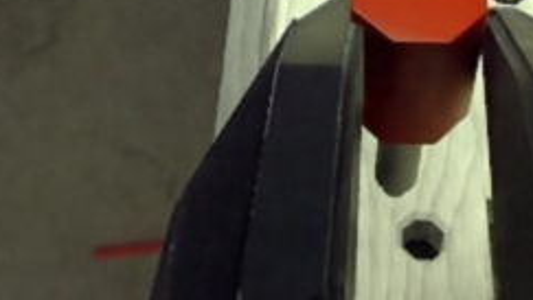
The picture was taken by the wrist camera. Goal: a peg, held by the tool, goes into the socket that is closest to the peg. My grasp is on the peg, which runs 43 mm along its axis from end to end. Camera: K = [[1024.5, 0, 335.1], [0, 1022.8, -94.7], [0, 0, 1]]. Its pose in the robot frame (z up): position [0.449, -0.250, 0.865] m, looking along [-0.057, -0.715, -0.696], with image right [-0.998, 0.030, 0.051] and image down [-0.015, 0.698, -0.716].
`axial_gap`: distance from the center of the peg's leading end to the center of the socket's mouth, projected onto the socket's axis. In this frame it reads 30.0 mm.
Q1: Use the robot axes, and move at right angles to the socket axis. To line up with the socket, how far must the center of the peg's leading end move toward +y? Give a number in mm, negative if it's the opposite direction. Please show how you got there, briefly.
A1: Move to the right ≈ 5.8 mm, along [-0.97, 0.26, 0.00]
Move further from the camera ≈ 10.4 mm, along [-0.26, -0.97, 0.00]
y: 5.8 × 0.26 + 10.4 × -0.97 = -8.6 mm
So: -8.6
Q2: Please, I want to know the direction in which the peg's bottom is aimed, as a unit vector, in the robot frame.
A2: [-0.03, -0.01, -1.00]
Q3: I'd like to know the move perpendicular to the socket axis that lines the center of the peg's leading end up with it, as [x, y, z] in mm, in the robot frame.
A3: [-8.3, -8.6, 0.0]
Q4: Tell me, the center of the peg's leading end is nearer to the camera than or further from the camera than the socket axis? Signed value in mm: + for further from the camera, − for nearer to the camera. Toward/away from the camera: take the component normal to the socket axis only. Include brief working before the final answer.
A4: Bottom at (394, 188), socket at (424, 236)
Gap along the axis ≈ 30.0 mm
Pushed straight in, it lands at (377, 286)
Its miss has a component of 59.4 px nearer to the camera
Scale that way ≈ 5.7 px/mm
Offset = 59.4 / 5.7 = 10.4 mm
So: -10.4
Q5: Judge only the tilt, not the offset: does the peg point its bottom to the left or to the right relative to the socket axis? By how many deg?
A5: 1° right
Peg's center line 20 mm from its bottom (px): (404, 107)
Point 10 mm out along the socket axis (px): (430, 206)
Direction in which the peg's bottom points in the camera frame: [-0.02, 0.71, 0.70]
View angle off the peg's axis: 30°
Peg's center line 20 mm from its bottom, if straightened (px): (408, 105)
